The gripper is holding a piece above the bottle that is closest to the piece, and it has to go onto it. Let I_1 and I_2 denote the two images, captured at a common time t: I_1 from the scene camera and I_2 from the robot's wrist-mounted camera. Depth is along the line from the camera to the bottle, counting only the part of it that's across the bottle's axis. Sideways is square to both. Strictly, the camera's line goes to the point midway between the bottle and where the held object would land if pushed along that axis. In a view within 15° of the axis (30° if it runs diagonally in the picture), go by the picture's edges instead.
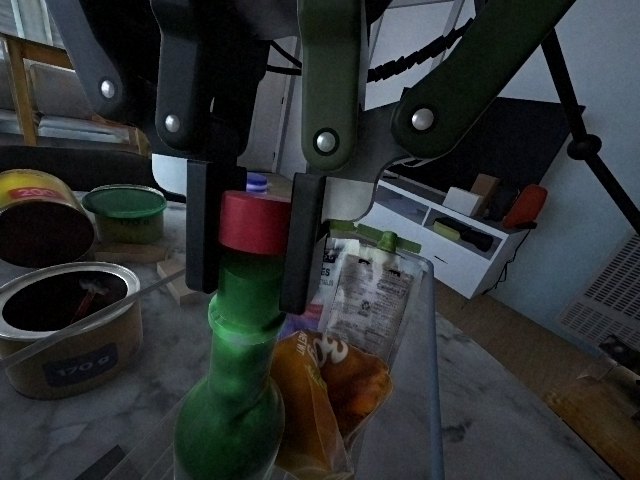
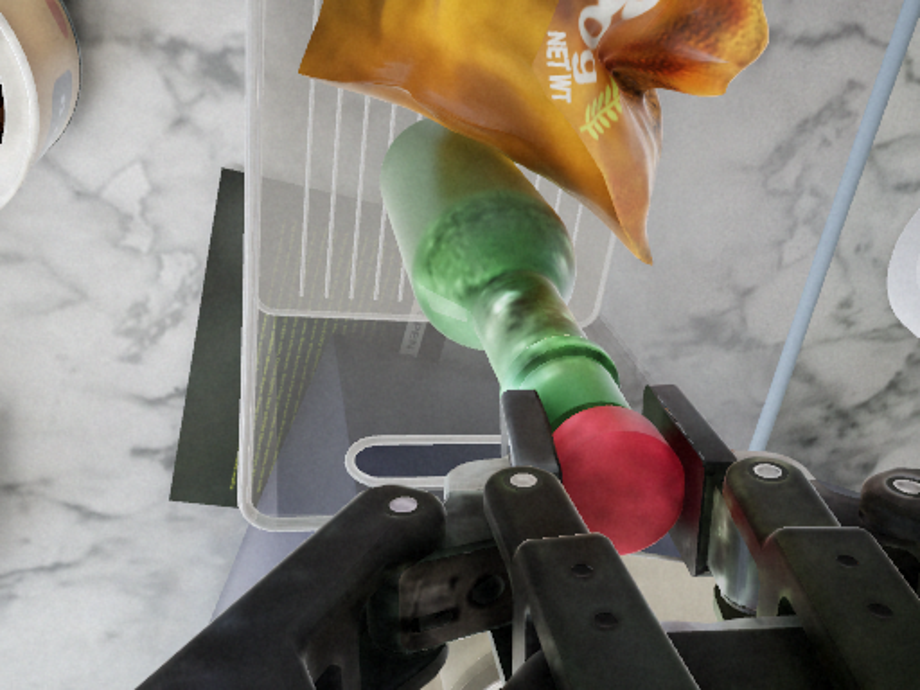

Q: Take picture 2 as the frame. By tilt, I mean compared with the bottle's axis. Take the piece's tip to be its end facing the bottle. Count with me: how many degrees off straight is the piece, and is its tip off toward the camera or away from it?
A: 14 degrees, away from the camera.
